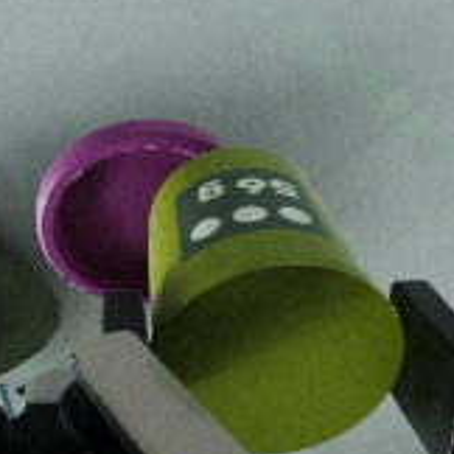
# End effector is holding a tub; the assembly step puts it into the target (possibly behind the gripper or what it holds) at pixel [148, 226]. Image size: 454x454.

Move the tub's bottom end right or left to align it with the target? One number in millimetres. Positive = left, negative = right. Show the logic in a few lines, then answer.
Leading end at (233,216), target at (148,226)
Gap along the axis ≈ 3.7 mm
Pushed straight in, it lands at (230,206)
Its miss has a component of 84.7 px right
Scale that way ≈ 4.46 px/mm
Offset = 84.7 / 4.46 = 19.0 mm
=> +19.0

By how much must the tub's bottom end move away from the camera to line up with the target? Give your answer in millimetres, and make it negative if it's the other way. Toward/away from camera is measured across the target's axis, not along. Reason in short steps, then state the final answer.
Leading end at (233,216), target at (148,226)
Gap along the axis ≈ 3.7 mm
Pushed straight in, it lands at (230,206)
Its miss has a component of 5.5 px toward the camera
Scale that way ≈ 3.44 px/mm
Offset = 5.5 / 3.44 = 1.6 mm
=> +1.6

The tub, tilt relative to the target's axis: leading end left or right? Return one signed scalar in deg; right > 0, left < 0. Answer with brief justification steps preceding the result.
Leading end at (233,216)
30 mm back along its center line: (252,302)
If it were straight, that would be at (255,312)
The difference has a component of 1.5 px left
At about 5.11 px/mm, that's 1.5 / 5.11 = 0.3 mm
Its back end leans asin(0.3 / 30) = 1° that way, so its leading end points right
=> +1

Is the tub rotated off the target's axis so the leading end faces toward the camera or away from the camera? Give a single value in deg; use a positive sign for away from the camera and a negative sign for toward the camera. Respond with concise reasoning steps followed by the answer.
If it were straight, the tub would be seen about 40° from end-on
It's seen about 35° from end-on
Its back end leans 40 - 35 = 5° toward the camera, so its leading end points away from the camera
=> +5

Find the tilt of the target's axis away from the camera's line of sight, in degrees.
40 degrees

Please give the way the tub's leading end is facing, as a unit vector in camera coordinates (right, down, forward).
[-0.09, -0.54, 0.83]
